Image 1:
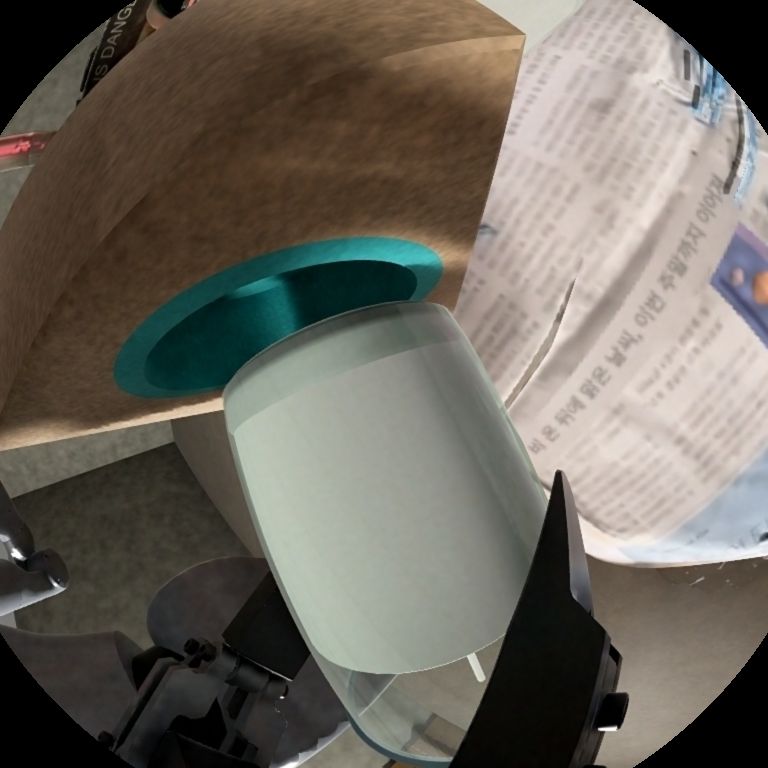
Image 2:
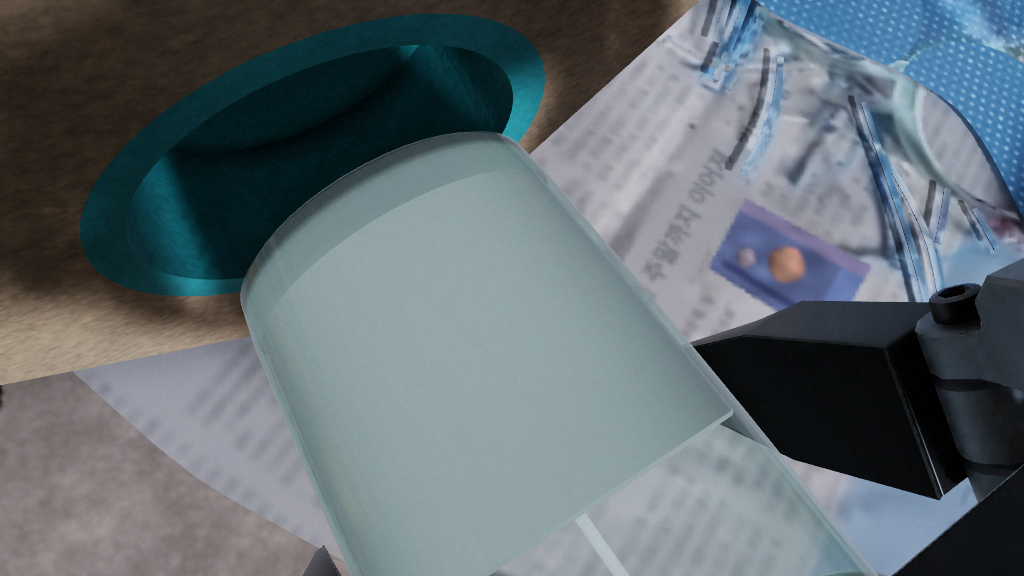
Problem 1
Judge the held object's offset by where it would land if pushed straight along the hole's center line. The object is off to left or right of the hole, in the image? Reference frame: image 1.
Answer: Right
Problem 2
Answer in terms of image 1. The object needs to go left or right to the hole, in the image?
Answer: Left
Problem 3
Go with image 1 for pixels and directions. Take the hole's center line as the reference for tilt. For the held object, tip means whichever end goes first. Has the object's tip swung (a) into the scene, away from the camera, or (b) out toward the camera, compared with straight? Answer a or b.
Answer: a
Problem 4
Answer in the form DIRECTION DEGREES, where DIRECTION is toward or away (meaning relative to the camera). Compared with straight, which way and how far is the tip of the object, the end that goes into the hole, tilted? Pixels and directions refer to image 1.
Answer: away 5.7
